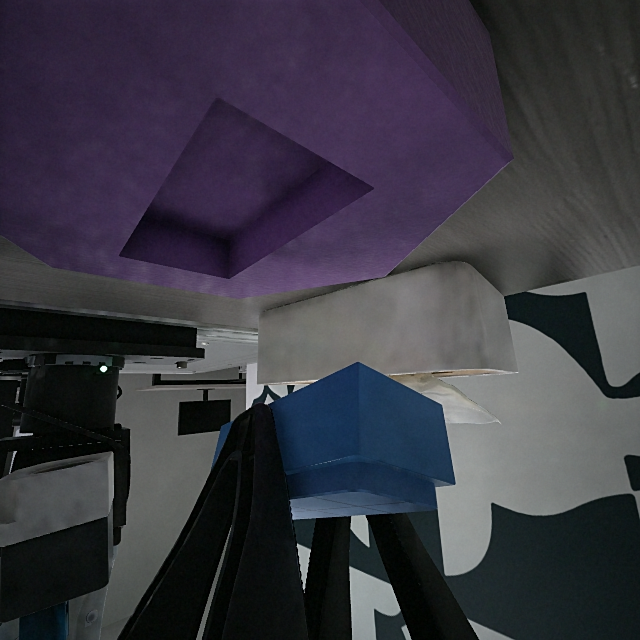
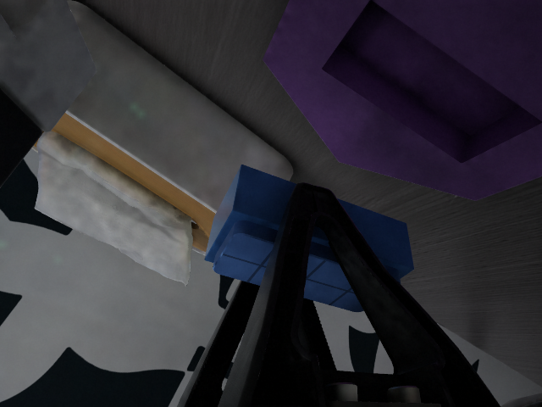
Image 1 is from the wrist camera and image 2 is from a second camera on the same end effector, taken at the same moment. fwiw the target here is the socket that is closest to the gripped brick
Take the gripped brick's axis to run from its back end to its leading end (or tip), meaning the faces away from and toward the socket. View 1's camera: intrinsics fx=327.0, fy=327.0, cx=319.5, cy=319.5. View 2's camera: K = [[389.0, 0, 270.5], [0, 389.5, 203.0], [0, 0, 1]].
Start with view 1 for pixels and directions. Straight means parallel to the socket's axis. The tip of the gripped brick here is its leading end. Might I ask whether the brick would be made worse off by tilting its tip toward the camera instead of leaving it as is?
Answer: No
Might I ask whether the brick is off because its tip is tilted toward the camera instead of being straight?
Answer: No
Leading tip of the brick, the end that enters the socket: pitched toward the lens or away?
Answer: Away
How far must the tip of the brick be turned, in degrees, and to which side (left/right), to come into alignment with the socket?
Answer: 8.4 degrees, left
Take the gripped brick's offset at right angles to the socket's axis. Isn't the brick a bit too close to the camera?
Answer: No
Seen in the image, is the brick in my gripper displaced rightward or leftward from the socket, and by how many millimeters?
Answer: Rightward, 24.0 mm
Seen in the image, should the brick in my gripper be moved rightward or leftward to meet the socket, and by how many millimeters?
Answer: Leftward, 24.0 mm
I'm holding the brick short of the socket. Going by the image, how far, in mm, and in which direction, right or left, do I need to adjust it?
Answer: 24.0 mm, left
